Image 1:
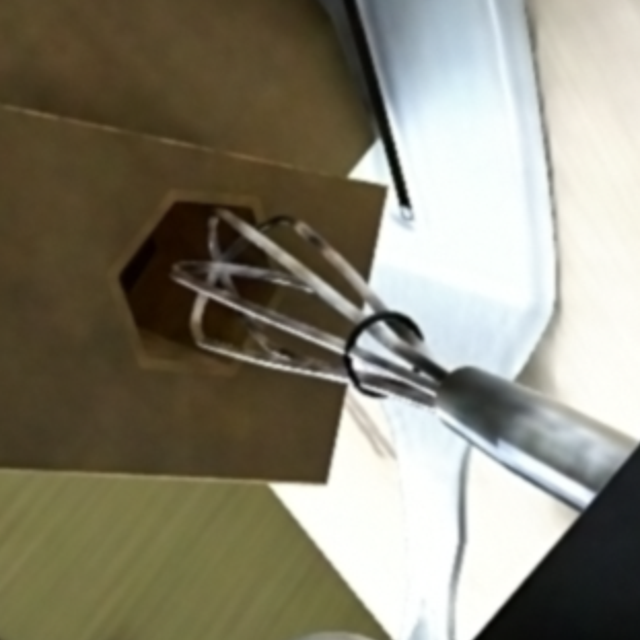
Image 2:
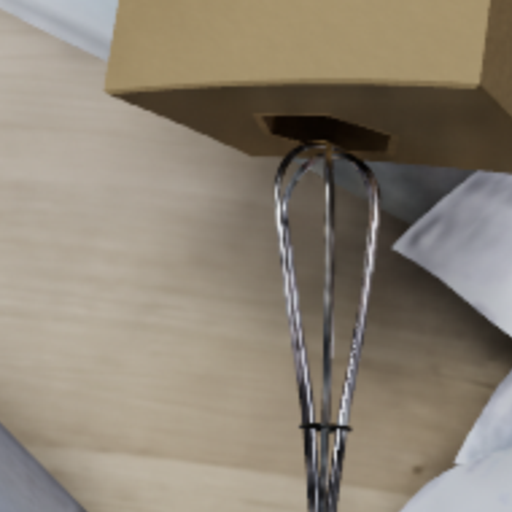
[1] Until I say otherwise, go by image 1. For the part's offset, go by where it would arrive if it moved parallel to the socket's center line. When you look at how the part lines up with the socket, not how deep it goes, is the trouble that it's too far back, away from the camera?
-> Yes

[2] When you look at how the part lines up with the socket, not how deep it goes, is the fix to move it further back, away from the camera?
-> No

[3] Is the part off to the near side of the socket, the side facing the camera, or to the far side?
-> far

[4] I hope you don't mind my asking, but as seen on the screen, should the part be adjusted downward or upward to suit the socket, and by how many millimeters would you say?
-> Downward, 3 mm

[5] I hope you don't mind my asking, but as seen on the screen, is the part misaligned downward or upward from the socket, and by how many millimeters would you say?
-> Upward, 3 mm

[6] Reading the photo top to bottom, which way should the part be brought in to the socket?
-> Toward the bottom

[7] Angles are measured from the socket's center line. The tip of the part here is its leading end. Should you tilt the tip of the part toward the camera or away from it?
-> toward

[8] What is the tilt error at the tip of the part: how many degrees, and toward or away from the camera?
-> 10° away from the camera

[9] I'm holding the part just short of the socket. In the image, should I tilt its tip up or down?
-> Down
